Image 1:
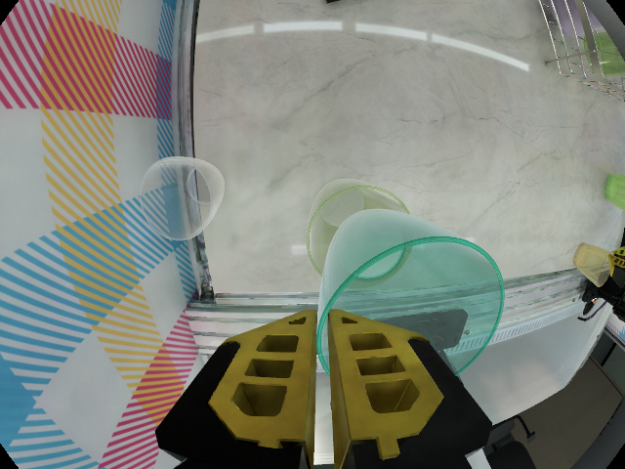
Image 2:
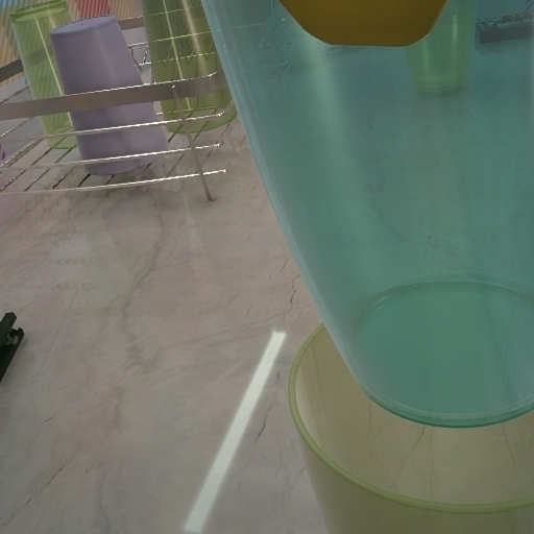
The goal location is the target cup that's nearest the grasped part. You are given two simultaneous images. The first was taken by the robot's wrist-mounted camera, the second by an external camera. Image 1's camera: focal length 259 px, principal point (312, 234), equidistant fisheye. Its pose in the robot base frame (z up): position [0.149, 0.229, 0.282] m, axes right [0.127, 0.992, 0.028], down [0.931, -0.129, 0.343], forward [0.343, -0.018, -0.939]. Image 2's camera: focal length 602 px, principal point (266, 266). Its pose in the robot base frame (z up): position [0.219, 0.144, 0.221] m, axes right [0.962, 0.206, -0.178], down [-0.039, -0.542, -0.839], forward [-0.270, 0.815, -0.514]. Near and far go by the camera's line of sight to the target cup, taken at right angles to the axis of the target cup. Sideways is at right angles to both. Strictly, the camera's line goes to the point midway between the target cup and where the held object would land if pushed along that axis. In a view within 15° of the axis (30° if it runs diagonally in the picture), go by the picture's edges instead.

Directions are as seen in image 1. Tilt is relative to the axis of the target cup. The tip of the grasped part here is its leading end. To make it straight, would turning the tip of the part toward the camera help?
Yes
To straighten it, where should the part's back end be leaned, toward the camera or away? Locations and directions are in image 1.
It should be leaned away from the camera.
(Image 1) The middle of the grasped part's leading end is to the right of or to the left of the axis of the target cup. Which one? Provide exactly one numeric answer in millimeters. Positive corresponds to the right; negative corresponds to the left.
+3.2
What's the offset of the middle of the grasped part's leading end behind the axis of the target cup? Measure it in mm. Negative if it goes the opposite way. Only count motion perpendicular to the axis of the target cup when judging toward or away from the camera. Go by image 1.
+3.8
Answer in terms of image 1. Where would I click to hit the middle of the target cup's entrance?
(362, 241)
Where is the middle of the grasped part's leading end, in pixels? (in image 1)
(369, 245)
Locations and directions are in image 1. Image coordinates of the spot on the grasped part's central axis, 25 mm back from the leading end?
(378, 259)
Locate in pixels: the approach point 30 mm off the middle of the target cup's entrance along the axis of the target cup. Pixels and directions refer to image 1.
(372, 260)
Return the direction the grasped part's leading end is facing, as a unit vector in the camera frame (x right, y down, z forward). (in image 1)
[0.01, -0.30, 0.95]
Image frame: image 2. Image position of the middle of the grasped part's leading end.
(453, 350)
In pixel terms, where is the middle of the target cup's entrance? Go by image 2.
(445, 370)
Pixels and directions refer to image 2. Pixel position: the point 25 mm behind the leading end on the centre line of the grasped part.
(446, 268)
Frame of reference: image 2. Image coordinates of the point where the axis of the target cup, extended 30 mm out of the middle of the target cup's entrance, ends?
(442, 269)
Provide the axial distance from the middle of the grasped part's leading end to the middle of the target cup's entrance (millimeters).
2.9
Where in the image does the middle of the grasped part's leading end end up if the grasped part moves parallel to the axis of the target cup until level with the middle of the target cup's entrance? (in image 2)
(453, 358)
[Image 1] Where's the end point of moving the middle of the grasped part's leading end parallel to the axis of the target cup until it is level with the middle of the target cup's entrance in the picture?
(368, 243)
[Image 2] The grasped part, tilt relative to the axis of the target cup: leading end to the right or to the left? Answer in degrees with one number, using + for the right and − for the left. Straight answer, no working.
+3
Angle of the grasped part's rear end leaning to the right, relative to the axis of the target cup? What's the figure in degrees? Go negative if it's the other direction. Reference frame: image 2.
-3
